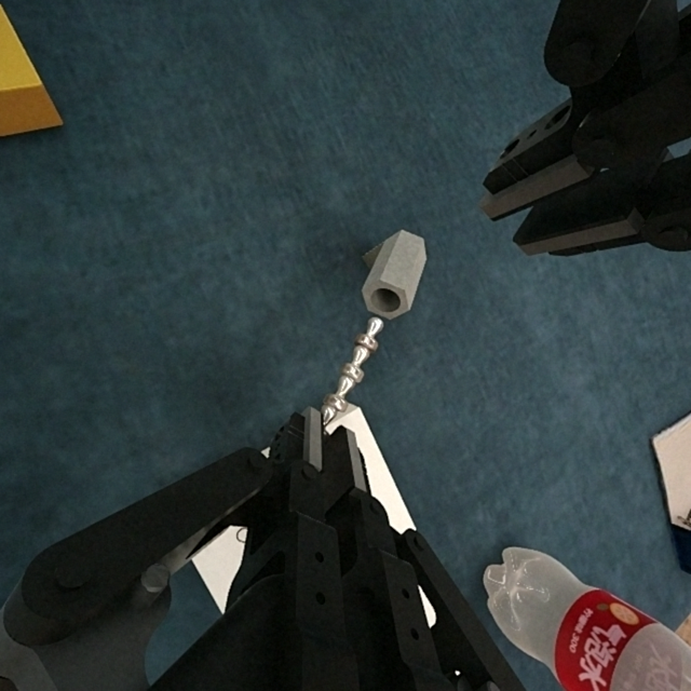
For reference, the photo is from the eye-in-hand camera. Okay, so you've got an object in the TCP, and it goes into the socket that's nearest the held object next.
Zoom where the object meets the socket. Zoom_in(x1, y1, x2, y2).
zoom_in(340, 240, 470, 370)
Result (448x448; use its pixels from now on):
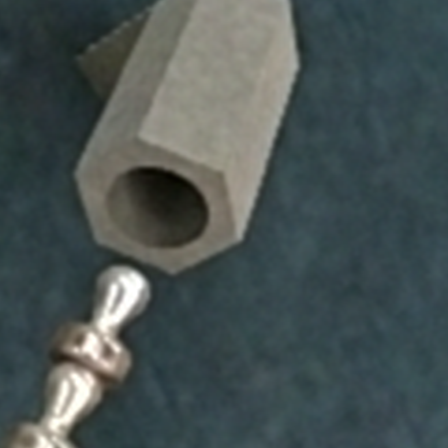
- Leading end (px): (130, 275)
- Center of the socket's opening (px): (156, 208)
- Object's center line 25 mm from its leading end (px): (54, 425)
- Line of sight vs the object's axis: 66.5 degrees
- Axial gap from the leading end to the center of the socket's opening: 9.3 mm
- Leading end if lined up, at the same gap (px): (139, 251)
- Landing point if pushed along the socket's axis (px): (146, 233)
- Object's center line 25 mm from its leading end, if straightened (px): (78, 404)

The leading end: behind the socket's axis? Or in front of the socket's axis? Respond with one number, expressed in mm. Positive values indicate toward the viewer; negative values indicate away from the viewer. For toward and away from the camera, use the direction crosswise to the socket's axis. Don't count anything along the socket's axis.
-5.3

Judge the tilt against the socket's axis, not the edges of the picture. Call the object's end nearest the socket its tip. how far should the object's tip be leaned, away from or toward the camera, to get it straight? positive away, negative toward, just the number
+20.1°

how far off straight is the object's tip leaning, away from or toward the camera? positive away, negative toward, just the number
-20.1°
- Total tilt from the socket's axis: 20.6 degrees
